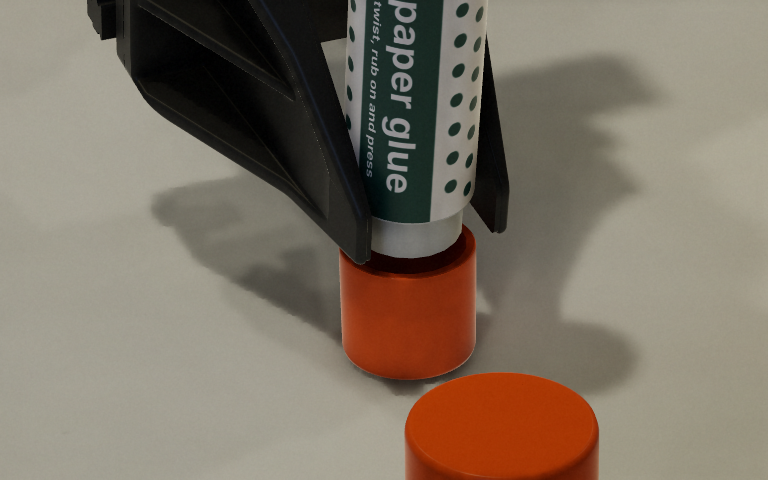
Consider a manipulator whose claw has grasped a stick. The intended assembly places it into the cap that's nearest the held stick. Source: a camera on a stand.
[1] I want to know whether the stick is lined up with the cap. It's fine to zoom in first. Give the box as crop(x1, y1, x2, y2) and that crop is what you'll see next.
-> crop(170, 0, 640, 470)
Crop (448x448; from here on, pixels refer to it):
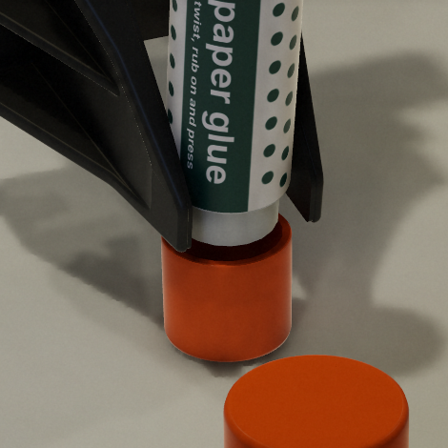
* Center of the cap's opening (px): (226, 231)
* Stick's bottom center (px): (224, 213)
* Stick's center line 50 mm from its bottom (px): (235, 22)
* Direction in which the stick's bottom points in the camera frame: [-0.04, 0.79, 0.61]
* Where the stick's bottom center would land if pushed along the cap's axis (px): (225, 231)
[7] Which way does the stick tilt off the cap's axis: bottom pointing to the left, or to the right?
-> Left
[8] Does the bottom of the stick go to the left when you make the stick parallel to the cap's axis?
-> No
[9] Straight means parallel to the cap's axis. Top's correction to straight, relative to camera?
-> 7° away from the camera.
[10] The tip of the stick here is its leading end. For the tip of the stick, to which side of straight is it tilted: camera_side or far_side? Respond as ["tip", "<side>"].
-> ["tip", "far_side"]
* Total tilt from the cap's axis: 8 degrees
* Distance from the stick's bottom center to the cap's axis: 0.3 mm
